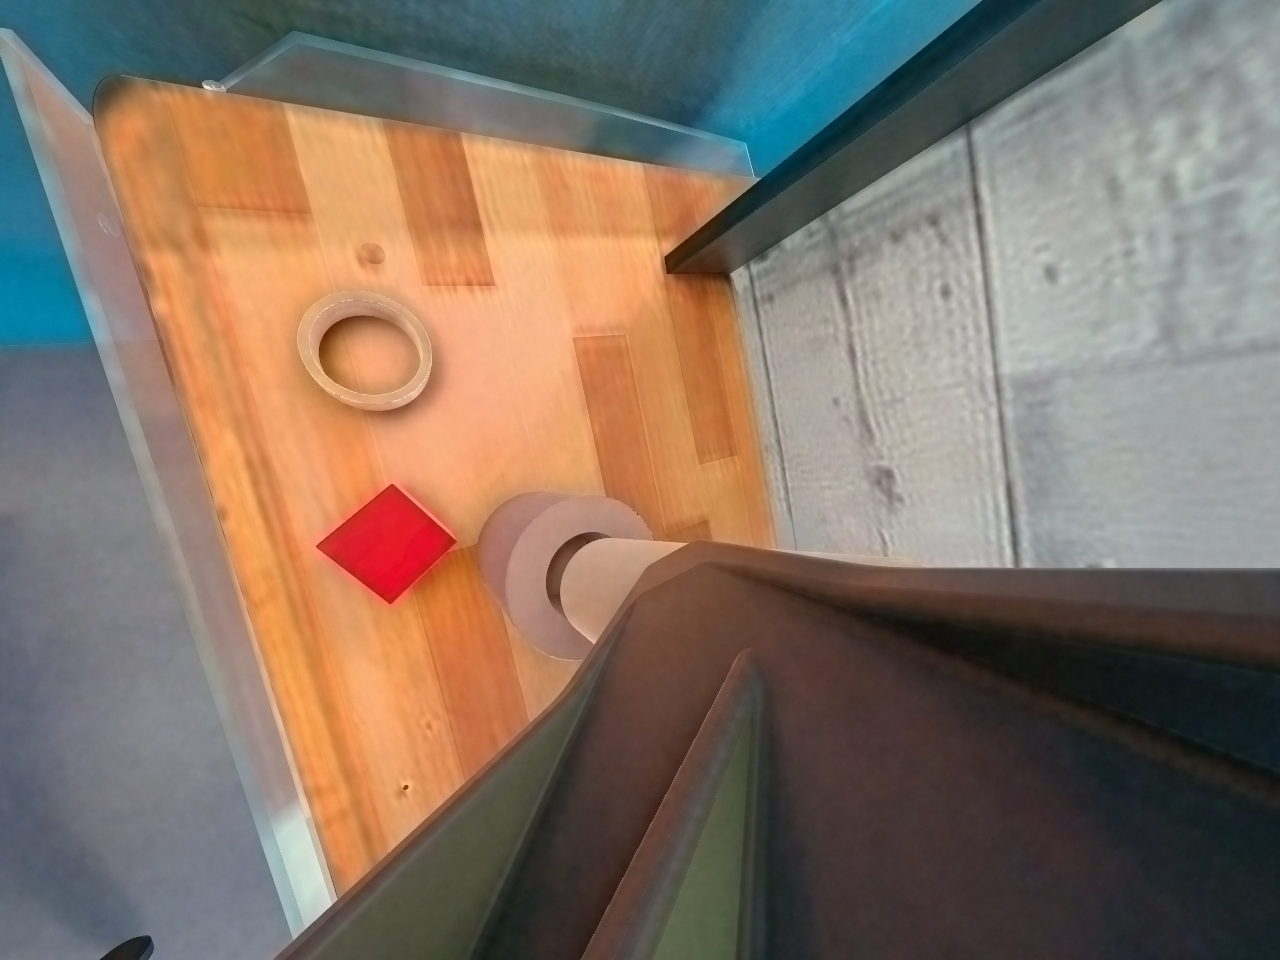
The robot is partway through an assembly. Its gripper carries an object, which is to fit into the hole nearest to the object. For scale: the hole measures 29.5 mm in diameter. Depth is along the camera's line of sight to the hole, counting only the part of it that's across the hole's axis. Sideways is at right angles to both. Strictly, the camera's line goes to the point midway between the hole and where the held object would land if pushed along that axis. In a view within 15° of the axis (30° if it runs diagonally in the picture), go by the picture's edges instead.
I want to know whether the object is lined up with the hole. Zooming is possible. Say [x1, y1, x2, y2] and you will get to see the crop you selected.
[530, 510, 690, 670]
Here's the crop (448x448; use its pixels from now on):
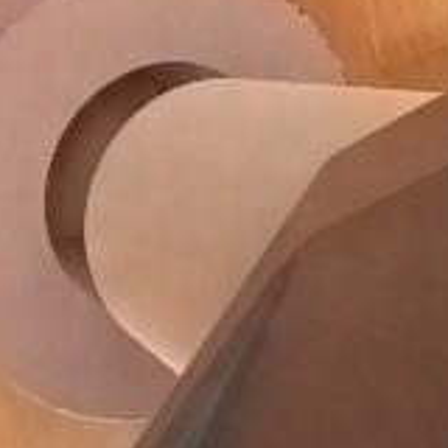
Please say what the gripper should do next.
Swing the object's back end 2° toward the bottom of the picture and 7° away from the viewer, pivoting on its leading end. Then push it straight in.
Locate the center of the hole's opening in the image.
[169, 188]
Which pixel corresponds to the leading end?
[218, 216]
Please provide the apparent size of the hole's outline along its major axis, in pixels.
263 px
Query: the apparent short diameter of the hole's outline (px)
229 px
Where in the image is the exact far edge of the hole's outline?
[266, 240]
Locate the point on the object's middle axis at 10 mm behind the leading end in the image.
[252, 230]
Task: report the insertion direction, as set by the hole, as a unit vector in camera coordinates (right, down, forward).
[-0.48, 0.00, 0.87]
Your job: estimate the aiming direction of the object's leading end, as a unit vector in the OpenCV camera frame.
[-0.41, 0.10, 0.91]
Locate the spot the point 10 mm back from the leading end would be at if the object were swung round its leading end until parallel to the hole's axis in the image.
[260, 239]
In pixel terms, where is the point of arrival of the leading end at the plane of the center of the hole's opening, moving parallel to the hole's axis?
[166, 188]
